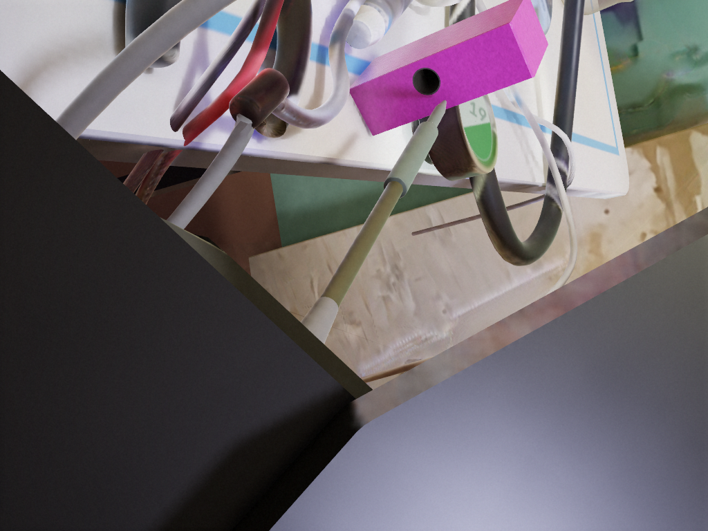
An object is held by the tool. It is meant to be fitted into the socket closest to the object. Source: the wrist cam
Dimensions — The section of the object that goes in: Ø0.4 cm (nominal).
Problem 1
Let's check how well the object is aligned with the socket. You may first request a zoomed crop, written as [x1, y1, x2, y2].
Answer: [380, 40, 510, 170]
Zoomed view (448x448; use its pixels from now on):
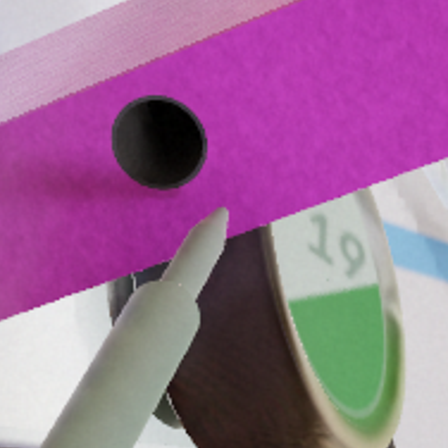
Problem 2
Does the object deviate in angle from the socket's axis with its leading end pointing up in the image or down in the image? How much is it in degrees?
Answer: Down, 3°
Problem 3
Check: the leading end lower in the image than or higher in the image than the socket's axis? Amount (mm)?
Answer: Lower, 4 mm
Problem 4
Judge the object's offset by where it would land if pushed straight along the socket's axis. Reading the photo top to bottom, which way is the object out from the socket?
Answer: Toward the bottom
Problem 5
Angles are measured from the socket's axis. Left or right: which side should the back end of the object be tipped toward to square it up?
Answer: Left
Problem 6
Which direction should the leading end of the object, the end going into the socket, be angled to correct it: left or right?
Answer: right
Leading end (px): (222, 212)
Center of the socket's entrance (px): (159, 142)
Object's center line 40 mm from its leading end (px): (132, 369)
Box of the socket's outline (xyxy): [116, 100, 202, 184]
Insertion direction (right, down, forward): [0.34, -0.58, 0.74]
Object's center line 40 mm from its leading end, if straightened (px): (115, 387)
